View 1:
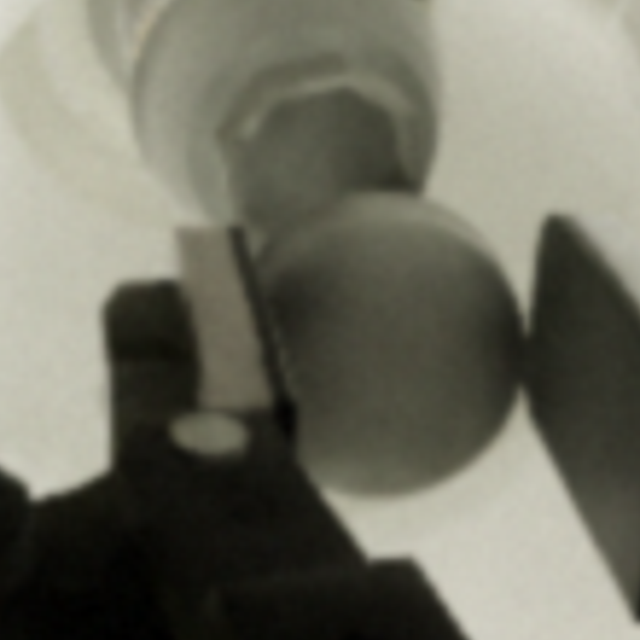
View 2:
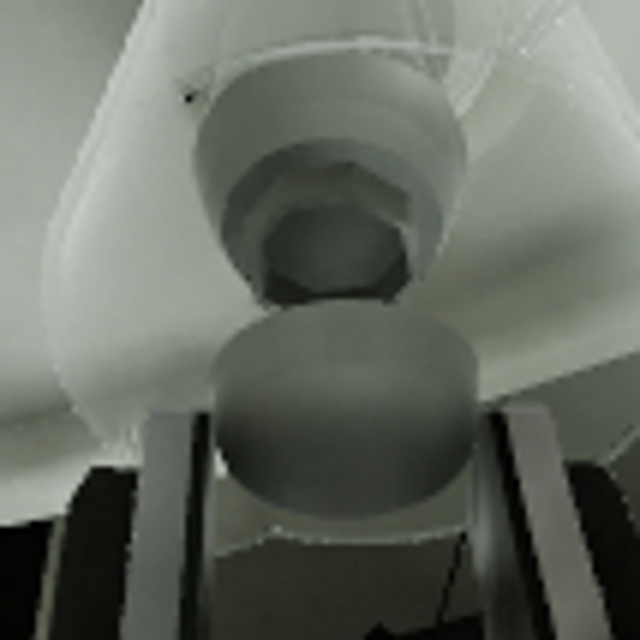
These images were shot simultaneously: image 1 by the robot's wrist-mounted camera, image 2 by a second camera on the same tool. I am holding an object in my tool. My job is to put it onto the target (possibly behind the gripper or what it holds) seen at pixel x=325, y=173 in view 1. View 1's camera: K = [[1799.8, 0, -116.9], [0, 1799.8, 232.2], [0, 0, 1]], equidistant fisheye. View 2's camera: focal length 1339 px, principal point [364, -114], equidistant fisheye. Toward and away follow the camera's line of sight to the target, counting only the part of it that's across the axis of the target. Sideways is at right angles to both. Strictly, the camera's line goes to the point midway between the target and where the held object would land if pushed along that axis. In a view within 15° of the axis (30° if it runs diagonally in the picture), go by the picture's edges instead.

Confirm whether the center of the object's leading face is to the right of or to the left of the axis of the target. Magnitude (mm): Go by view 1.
left, 2.9 mm
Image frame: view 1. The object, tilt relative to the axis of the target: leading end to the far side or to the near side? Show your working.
Leading end at [372, 339]
10 mm back along its center line: [393, 373]
If it were straight, that would be at [393, 389]
The difference has a component of 14.5 px to the near side
At about 9.03 px/mm, that's 14.5 / 9.03 = 1.6 mm
Its rear end leans asin(1.6 / 10) = 9° that way, so its leading end points to the far side
Final answer: far side
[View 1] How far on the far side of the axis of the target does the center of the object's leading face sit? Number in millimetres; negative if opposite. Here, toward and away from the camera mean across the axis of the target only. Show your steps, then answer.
View 1: leading end at [372, 339], target at [325, 173]
View 2: leading end at [344, 387], target at [332, 266]
Let g be the gap along the axis, d the offset away from view 1's camera, and s the offset to the right in view 1
s ≈ -2.9 mm
In view 1 it looks 16.7 mm out along the axis: 0.43 g + 0.9 d + 0.01 s = 16.7
In view 2 it looks 13.5 mm out along the axis: 0.61 g - 0.74 d + 0.3 s = 13.5
Solving: g = 29.2 mm, d = 4.6 mm
Final answer: 4.6
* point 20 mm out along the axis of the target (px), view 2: [335, 368]
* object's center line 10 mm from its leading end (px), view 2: [347, 461]
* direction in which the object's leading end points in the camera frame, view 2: [-0.04, -0.52, 0.86]
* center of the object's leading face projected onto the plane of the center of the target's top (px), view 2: [339, 233]
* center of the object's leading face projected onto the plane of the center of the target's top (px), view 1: [318, 218]
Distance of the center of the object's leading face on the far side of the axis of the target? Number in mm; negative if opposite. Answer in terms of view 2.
-5.4
